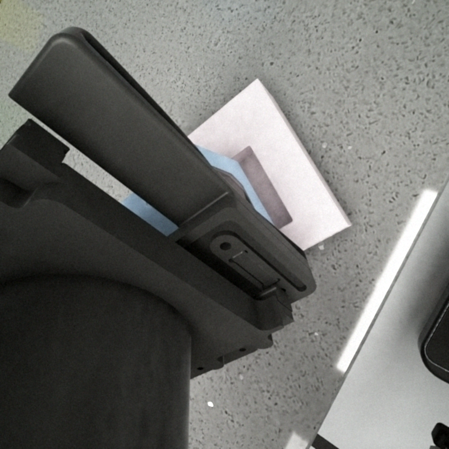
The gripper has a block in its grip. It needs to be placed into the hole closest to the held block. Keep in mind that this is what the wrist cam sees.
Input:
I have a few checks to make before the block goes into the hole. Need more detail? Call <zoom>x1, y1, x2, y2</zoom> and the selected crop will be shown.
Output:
<zoom>110, 80, 340, 310</zoom>
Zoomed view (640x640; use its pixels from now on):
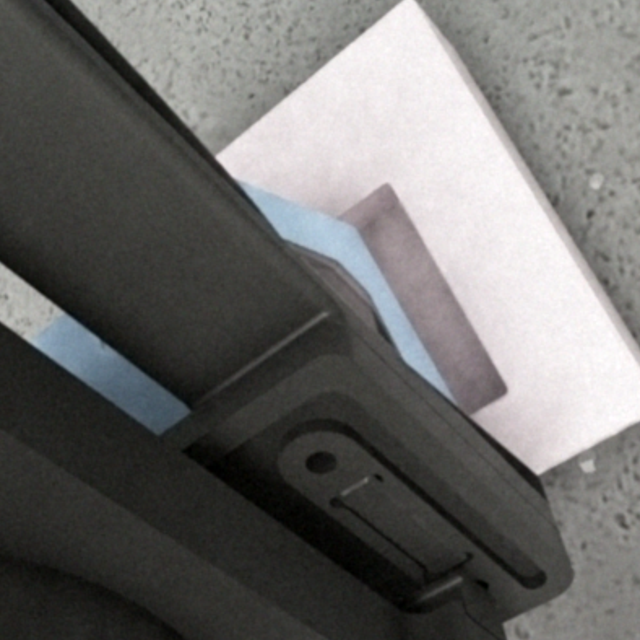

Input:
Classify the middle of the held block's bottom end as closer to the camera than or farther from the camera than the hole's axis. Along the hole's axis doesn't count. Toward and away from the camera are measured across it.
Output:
Farther

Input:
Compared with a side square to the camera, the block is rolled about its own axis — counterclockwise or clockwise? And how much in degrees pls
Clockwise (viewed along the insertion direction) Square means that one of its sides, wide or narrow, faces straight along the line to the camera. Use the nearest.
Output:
Counterclockwise, 30 degrees

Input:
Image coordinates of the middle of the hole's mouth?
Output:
(349, 347)

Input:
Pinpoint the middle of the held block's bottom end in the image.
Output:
(319, 388)

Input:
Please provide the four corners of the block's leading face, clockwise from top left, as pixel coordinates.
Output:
(186, 349), (354, 223), (475, 434), (286, 545)

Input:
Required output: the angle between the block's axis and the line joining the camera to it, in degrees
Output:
26 degrees

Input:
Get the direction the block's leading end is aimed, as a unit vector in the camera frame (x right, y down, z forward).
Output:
[0.44, -0.02, 0.90]

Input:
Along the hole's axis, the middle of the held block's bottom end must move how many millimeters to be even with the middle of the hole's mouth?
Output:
3.1 mm

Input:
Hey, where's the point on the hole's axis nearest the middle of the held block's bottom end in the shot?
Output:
(344, 346)

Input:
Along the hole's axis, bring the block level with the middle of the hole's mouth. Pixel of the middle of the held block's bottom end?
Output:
(324, 388)
